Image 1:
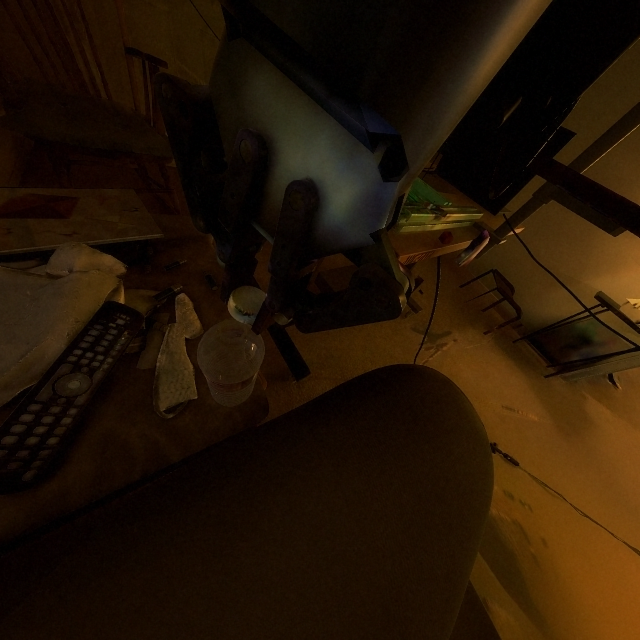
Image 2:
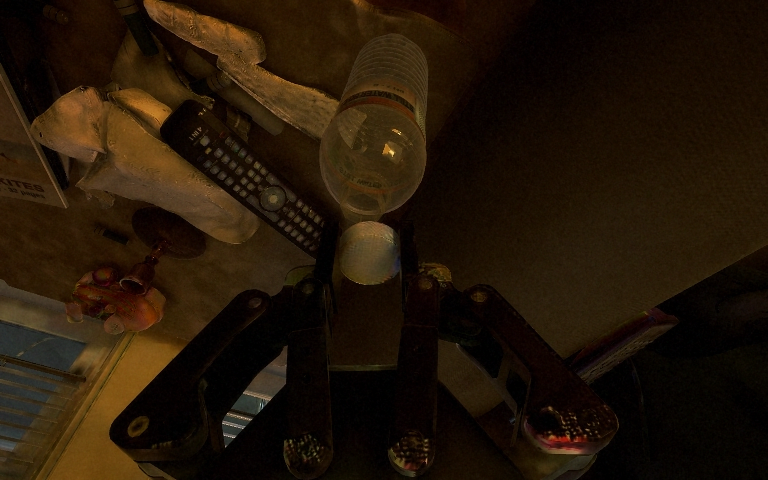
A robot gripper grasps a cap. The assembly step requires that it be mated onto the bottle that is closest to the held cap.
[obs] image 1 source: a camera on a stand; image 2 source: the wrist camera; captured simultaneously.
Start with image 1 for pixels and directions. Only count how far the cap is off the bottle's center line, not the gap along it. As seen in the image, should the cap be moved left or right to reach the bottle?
Left
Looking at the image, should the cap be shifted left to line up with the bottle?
Yes
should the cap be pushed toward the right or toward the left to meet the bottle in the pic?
toward the left
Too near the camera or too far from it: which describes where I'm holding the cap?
Too near the camera.
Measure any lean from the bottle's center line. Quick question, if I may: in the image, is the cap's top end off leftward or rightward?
It is off 11° rightward.
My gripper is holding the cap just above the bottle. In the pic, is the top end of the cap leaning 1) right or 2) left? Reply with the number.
1
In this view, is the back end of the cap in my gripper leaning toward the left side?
No
